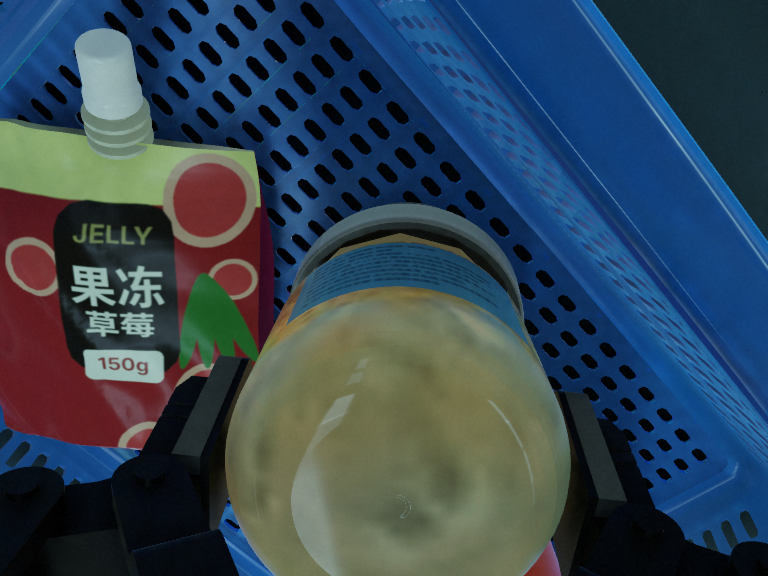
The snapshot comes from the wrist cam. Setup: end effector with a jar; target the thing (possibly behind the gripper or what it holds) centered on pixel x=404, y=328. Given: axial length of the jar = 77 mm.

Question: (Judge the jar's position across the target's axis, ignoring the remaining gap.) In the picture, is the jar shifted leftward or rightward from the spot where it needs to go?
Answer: It's shifted leftward.
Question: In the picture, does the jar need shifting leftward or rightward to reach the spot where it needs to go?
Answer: It needs shifting rightward.
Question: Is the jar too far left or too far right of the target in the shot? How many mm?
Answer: Left, 1 mm
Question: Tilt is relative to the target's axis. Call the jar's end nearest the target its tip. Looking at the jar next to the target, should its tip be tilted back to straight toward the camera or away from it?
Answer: Its tip should be tilted back toward the camera.
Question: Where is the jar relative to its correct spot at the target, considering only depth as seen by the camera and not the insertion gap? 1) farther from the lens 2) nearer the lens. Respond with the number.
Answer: 2
